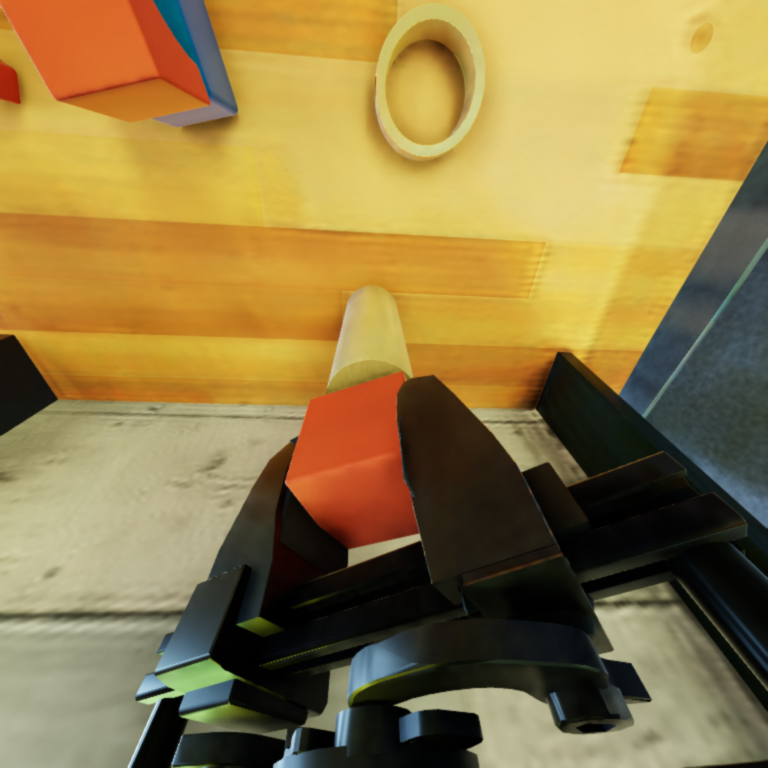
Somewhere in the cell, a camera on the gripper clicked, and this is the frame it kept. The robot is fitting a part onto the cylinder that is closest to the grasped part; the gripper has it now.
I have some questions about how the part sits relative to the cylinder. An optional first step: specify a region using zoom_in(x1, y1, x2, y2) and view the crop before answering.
zoom_in(270, 320, 500, 550)
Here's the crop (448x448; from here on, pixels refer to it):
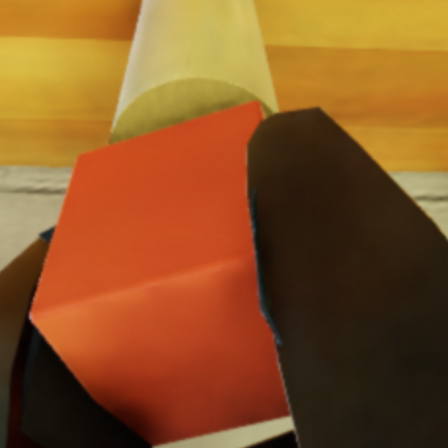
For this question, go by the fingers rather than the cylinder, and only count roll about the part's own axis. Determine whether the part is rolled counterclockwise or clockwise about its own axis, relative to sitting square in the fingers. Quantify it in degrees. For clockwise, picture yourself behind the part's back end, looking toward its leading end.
13 degrees clockwise
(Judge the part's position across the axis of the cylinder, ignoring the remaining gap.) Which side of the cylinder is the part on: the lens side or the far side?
the far side
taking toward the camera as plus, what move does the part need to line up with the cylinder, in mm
+5.1 mm
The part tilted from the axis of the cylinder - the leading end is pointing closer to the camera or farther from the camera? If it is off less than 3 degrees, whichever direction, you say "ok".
ok
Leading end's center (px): (199, 198)
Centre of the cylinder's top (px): (198, 155)
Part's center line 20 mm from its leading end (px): (198, 294)
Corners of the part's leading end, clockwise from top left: (76, 153), (258, 96), (308, 238), (150, 280)
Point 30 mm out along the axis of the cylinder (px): (197, 301)
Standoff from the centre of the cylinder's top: 4.7 mm
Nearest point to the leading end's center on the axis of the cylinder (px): (198, 173)
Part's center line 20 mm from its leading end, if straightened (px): (199, 295)
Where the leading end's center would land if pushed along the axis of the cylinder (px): (199, 180)
